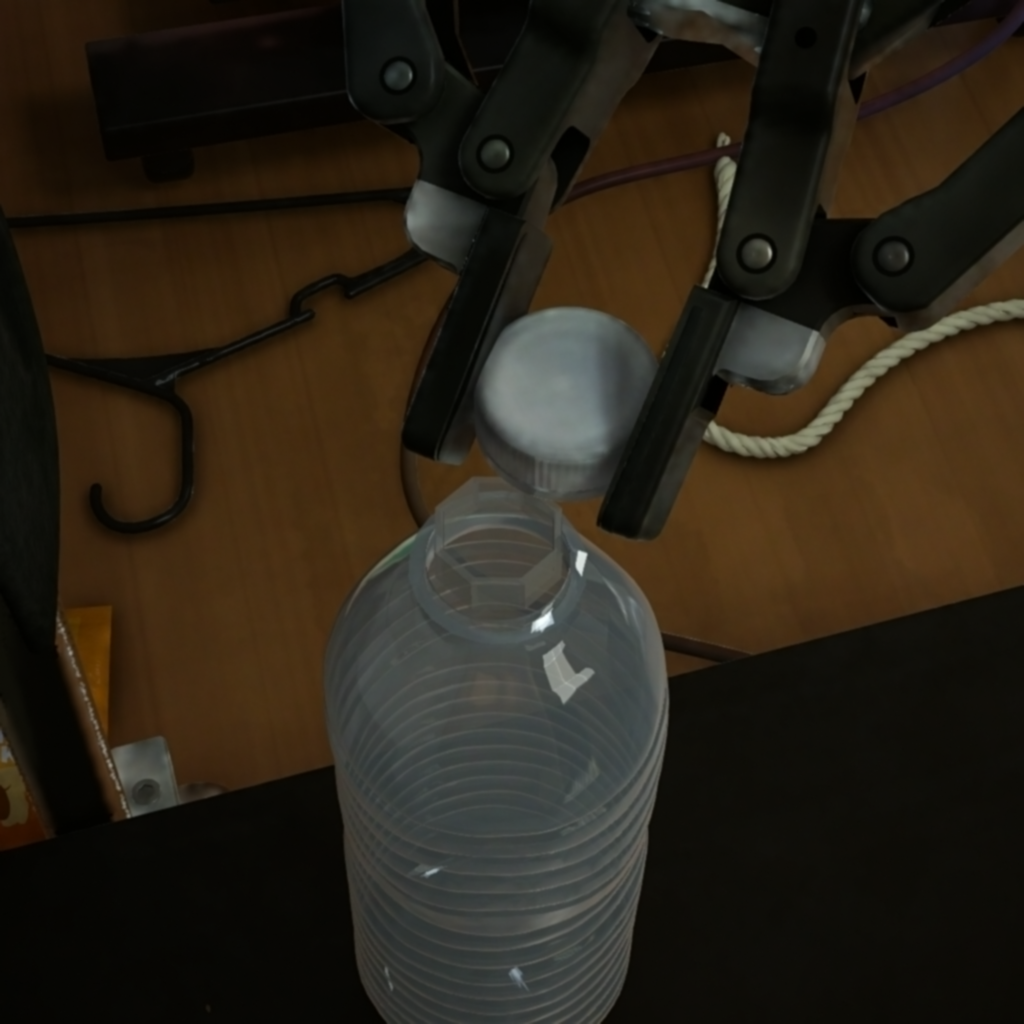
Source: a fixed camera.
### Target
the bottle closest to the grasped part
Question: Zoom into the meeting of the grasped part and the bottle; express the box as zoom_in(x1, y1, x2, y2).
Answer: zoom_in(290, 220, 760, 690)
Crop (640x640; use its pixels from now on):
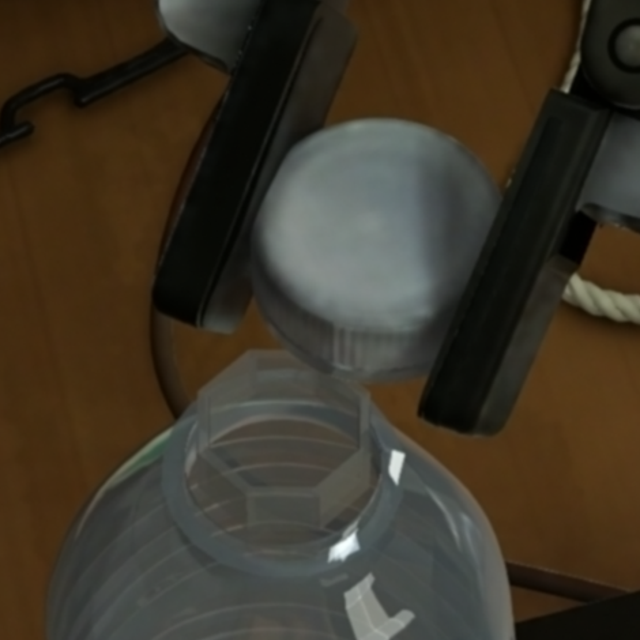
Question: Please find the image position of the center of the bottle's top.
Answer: (284, 422)
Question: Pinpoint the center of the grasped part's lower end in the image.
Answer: (377, 276)
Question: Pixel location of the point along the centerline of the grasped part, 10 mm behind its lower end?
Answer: (378, 227)
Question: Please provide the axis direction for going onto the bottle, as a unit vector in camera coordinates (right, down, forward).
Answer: [-0.01, 0.54, 0.84]
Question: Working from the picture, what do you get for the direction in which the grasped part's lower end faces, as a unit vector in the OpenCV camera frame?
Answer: [0.01, 0.50, 0.87]
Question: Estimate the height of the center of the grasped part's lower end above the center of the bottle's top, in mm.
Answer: 35 mm
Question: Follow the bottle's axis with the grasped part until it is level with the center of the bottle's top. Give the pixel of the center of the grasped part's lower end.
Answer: (367, 441)
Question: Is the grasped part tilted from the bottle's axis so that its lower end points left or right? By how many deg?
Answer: right, 1.3 degrees
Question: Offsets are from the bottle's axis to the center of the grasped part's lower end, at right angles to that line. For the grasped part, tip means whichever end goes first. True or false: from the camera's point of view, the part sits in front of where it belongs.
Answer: True
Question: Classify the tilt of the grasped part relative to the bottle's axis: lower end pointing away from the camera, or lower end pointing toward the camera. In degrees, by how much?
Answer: away, 3.2 degrees
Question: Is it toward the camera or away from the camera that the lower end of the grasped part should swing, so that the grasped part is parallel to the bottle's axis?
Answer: toward
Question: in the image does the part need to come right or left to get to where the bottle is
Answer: left
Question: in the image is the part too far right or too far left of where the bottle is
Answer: too far right
